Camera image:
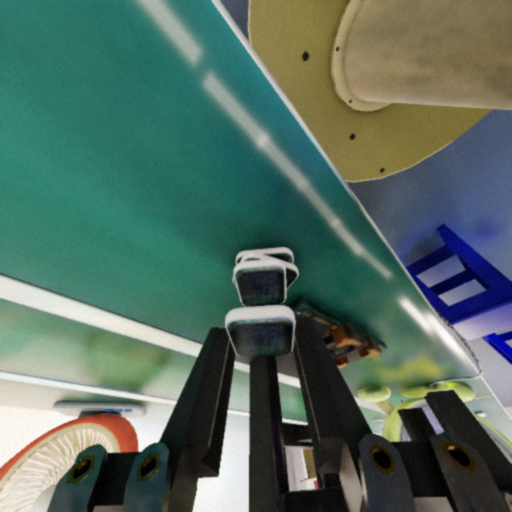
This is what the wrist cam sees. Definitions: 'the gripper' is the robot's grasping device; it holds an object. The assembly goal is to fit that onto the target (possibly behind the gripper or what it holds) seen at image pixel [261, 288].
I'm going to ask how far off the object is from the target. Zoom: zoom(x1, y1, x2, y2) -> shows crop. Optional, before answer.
zoom(190, 220, 340, 370)
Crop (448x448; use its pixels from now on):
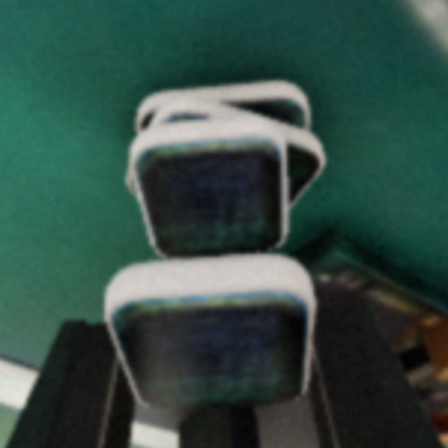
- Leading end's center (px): (213, 309)
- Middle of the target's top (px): (214, 205)
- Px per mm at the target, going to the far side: 2.5
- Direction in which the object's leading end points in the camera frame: [-0.02, -0.65, 0.76]
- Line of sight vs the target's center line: 50.9°
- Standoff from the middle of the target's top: 30.6 mm
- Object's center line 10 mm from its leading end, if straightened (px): (216, 357)
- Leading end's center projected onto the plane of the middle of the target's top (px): (207, 195)

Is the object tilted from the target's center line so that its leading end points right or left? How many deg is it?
Right, 0.4°

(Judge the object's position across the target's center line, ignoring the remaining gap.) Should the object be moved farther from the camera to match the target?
Yes

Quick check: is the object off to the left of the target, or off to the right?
It's off to the left.

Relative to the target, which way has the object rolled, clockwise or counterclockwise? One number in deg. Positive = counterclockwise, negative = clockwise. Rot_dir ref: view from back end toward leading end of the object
-1.2
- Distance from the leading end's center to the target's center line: 4.4 mm
